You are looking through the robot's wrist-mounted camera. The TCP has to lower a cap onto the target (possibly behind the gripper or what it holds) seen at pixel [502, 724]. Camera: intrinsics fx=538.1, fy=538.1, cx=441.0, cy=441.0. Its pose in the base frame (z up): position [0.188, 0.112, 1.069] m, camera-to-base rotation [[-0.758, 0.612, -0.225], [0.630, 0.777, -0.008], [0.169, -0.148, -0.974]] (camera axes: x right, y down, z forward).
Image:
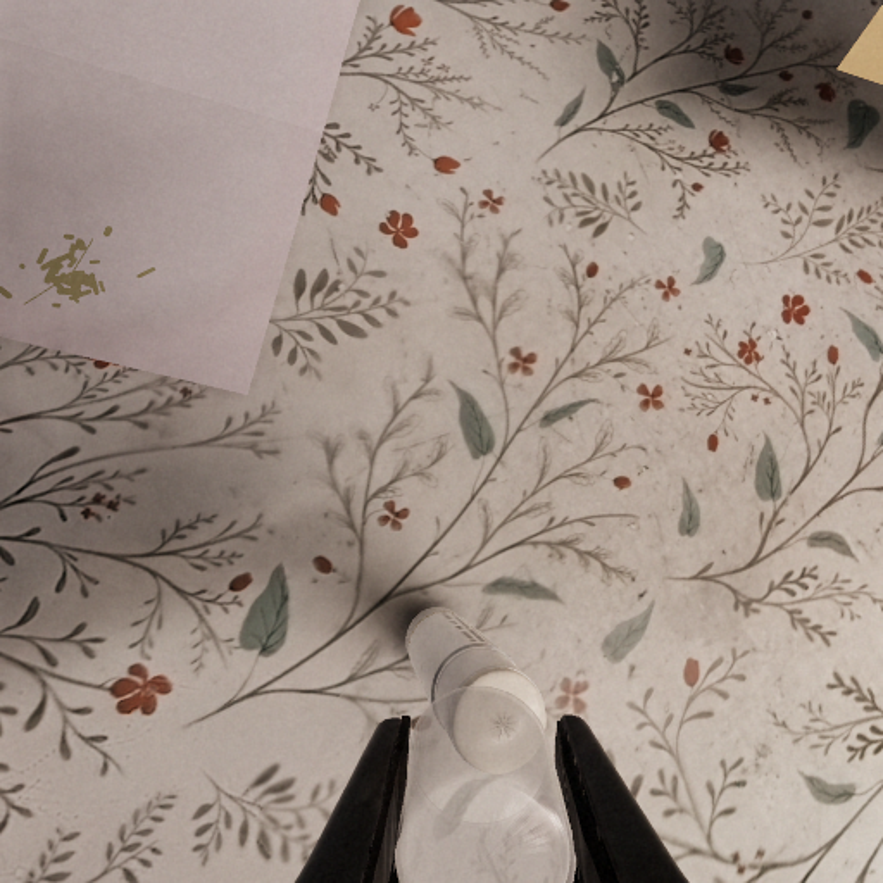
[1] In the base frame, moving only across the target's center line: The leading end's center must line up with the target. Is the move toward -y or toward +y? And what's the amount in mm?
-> +y, 8.7 mm

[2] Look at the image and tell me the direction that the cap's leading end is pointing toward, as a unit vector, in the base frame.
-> [-0.25, 0.02, -0.97]

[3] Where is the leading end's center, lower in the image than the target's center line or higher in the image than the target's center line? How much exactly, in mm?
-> higher, 2.6 mm

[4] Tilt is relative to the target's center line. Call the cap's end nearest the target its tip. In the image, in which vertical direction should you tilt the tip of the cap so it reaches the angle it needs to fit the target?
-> Down

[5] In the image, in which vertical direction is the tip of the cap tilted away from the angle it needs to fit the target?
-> Up

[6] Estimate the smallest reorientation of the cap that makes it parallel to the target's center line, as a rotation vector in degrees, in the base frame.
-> [-1, -15, 0]

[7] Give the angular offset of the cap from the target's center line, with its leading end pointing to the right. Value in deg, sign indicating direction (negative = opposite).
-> 12

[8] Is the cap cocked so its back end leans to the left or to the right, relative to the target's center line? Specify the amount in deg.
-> left, 12°

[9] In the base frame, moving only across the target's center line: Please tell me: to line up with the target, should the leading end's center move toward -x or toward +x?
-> -x

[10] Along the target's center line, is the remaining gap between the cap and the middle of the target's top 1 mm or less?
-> no
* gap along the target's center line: 21.4 mm
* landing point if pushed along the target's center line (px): (456, 715)
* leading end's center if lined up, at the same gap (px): (534, 766)
